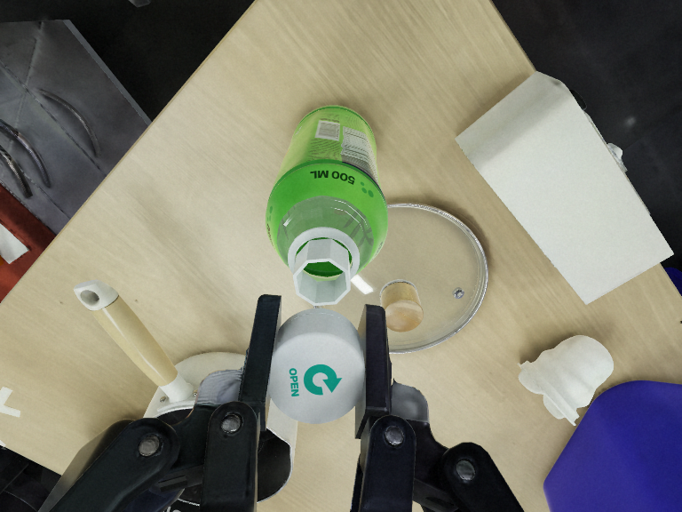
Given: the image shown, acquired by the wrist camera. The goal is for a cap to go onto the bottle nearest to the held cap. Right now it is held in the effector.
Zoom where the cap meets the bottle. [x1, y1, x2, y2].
[200, 250, 410, 460]
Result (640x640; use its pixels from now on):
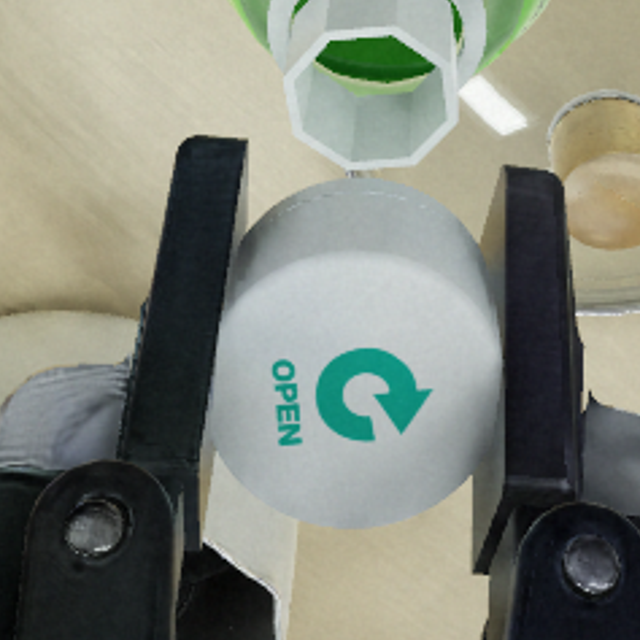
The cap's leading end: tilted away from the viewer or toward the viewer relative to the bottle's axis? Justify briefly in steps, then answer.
Leading end at (358, 302)
20 mm back along its center line: (355, 392)
If it were straight, that would be at (346, 443)
The difference has a component of 44.1 px toward the viewer
At about 7.34 px/mm, that's 44.1 / 7.34 = 6.0 mm
Its back end leans asin(6.0 / 20) = 17° that way, so its leading end points away from the viewer
So: away
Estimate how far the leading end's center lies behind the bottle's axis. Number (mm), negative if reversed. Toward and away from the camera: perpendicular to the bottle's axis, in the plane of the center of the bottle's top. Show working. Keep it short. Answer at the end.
Leading end at (358, 302), bottle at (371, 101)
Gap along the axis ≈ 39.1 mm
Pushed straight on, it lands at (374, 106)
Its miss has a component of 4.5 px away from the viewer
Scale that way ≈ 6.09 px/mm
Offset = 4.5 / 6.09 = 0.7 mm
So: 0.7
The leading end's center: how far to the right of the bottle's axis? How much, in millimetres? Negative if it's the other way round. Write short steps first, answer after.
Leading end at (358, 302), bottle at (371, 101)
Gap along the axis ≈ 39.1 mm
Pushed straight on, it lands at (374, 106)
Its miss has a component of 3.6 px to the right
Scale that way ≈ 7.32 px/mm
Offset = 3.6 / 7.32 = 0.5 mm
So: 0.5
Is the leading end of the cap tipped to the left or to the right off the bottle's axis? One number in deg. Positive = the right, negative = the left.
-1
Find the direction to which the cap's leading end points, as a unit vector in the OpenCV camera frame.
[-0.04, -0.22, 0.97]
